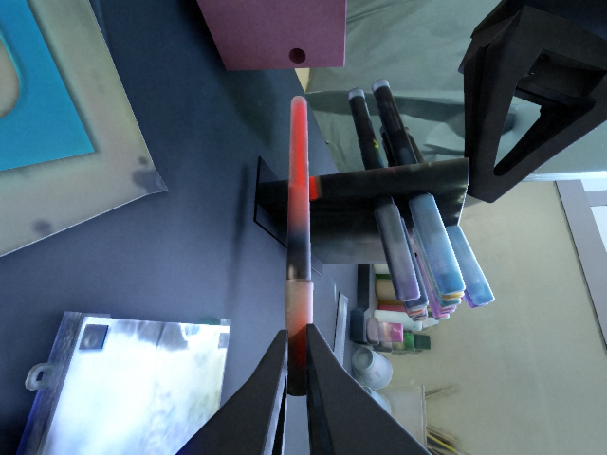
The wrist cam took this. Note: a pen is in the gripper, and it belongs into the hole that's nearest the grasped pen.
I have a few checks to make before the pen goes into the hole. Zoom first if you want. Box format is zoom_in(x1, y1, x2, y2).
zoom_in(230, 30, 390, 190)
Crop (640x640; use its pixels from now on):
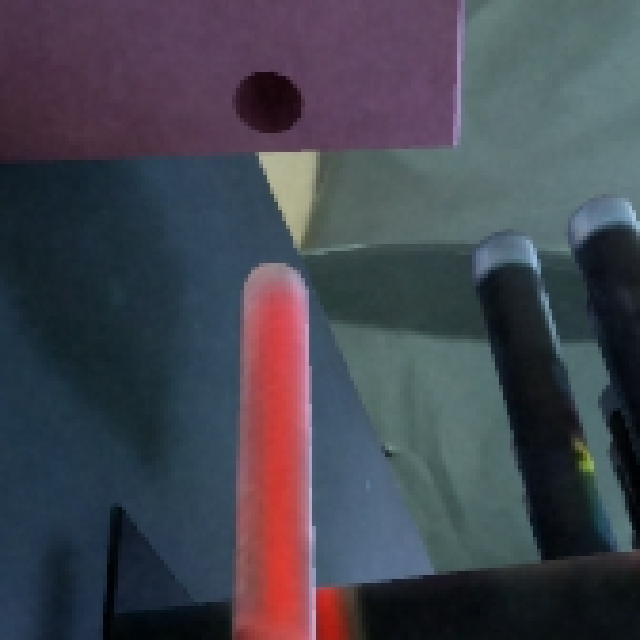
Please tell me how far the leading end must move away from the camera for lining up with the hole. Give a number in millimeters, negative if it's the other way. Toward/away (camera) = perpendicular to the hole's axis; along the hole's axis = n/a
2.8
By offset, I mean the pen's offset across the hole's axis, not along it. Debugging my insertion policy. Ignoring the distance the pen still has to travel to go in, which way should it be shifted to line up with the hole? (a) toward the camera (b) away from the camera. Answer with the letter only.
b
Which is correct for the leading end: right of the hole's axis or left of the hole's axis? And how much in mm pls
Right, 2.9 mm
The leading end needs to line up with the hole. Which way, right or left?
Left
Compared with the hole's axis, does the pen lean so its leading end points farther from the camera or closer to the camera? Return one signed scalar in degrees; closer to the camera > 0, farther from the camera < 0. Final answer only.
-1
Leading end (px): (274, 279)
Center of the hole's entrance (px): (268, 103)
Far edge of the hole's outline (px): (265, 133)
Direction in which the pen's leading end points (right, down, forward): [0.00, -0.95, 0.32]
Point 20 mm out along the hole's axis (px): (256, 222)
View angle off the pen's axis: 47°
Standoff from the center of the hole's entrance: 31.0 mm
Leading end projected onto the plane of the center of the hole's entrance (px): (291, 88)
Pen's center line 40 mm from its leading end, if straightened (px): (249, 567)
